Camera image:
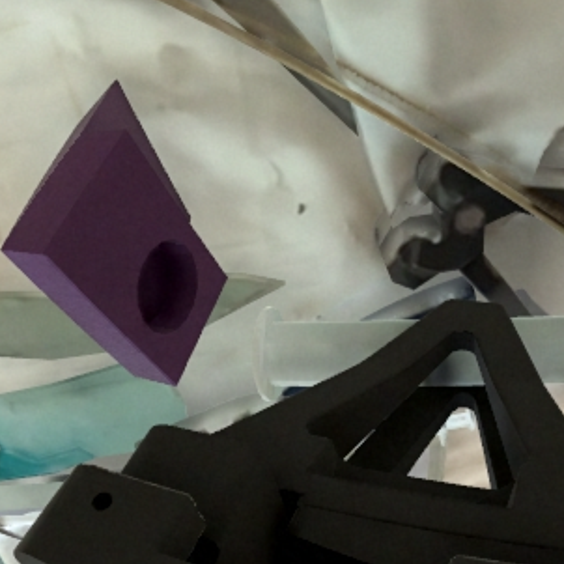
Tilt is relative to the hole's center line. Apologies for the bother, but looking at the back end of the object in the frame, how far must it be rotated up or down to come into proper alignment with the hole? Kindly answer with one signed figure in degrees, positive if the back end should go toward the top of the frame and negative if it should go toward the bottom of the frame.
-9°
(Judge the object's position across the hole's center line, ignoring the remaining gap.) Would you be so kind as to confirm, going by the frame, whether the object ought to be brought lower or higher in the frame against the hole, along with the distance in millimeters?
Higher, 12.9 mm
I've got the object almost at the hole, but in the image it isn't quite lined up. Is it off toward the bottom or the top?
bottom
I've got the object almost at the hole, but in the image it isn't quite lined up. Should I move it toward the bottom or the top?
top
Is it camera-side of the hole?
No.
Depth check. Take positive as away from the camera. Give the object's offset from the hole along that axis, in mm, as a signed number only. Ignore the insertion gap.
+8.5
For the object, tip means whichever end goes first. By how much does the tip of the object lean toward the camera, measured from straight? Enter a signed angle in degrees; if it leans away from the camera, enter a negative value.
11°
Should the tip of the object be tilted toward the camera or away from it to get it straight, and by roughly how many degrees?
Away from the camera, 11°
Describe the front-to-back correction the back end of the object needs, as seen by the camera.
Leaning toward the camera
